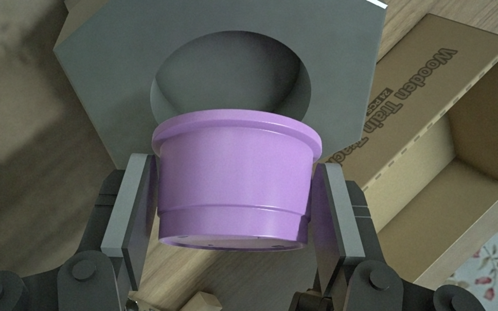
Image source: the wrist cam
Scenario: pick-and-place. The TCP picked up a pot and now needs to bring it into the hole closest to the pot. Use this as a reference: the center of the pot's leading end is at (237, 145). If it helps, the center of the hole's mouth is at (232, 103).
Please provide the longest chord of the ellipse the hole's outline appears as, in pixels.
161 px
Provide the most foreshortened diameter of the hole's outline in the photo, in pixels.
125 px
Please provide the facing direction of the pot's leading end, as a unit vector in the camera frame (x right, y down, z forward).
[0.03, -0.94, 0.33]
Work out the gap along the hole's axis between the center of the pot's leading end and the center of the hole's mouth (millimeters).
19 mm
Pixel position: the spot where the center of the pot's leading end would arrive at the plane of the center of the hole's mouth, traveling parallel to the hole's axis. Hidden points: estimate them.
(233, 110)
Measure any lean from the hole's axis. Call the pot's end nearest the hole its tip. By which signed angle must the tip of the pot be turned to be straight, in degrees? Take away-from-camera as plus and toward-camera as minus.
+23°
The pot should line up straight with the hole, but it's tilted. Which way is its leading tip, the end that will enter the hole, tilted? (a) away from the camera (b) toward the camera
b
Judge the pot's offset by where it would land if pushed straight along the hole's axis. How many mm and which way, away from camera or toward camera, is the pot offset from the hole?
3 mm away from the camera.
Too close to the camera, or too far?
Too far.
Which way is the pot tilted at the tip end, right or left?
Right
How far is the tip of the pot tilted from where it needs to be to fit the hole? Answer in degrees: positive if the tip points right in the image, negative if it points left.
+9°
